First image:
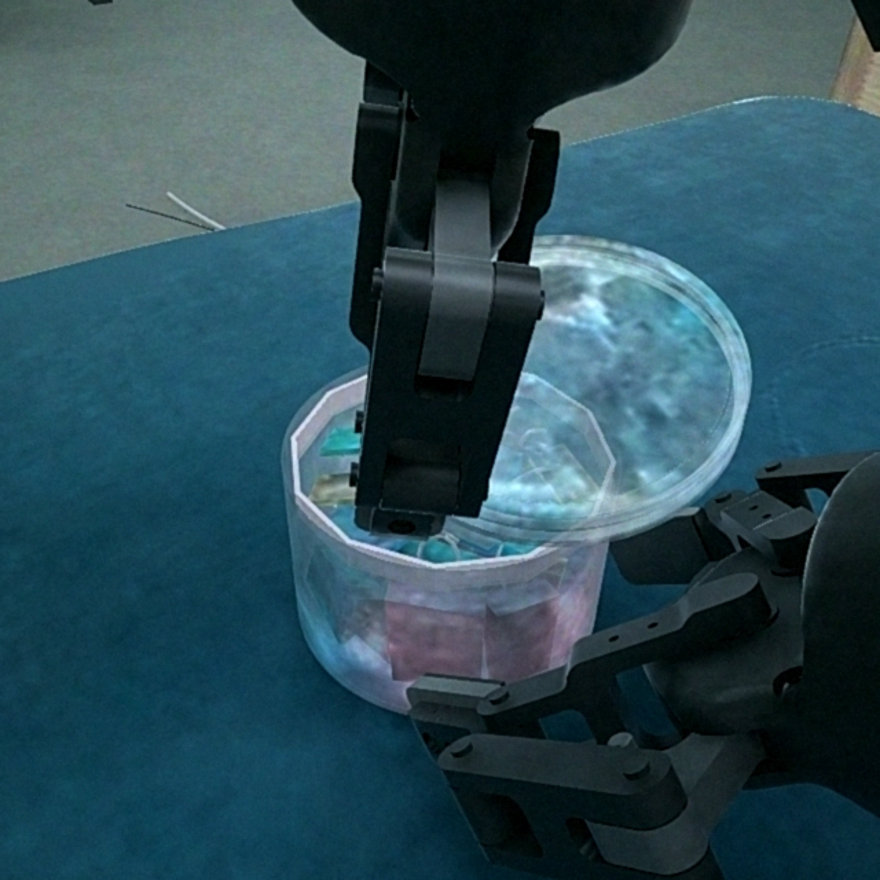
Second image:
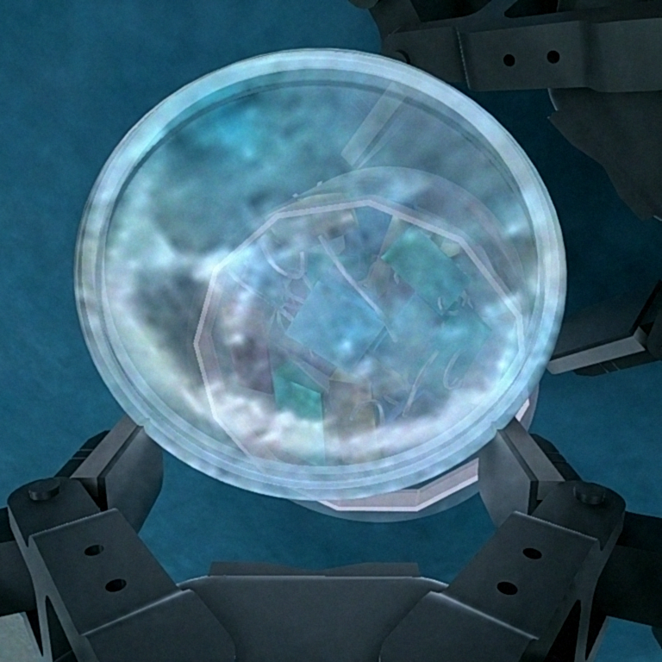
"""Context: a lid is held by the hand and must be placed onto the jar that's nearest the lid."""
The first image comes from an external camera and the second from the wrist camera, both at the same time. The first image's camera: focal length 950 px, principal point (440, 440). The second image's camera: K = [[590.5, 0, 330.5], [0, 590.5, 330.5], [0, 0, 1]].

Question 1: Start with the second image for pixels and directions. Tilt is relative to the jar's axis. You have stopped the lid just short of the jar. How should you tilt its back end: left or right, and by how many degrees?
Left, 14°

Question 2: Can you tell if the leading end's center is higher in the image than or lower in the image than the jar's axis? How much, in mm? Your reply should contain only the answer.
Higher, 28 mm

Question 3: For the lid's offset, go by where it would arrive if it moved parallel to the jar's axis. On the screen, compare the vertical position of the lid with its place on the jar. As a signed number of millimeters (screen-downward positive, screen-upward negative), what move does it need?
+28 mm

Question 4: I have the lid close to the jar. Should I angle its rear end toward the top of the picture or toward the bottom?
Top

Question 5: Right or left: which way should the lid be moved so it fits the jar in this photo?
right
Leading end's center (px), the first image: (554, 389)
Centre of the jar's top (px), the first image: (451, 449)
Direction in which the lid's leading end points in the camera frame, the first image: [0.10, 0.61, 0.79]
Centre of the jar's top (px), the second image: (351, 372)
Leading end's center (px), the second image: (321, 295)
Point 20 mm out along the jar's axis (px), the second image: (334, 406)
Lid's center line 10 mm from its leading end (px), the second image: (320, 315)
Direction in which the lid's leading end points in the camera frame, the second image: [0.01, -0.47, 0.88]
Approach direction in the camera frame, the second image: [0.25, -0.36, 0.90]
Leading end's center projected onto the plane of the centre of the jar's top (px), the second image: (341, 272)
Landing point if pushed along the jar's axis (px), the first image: (548, 445)

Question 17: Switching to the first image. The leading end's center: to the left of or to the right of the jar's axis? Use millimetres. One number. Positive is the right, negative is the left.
28

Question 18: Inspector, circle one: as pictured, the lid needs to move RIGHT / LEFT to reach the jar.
Left
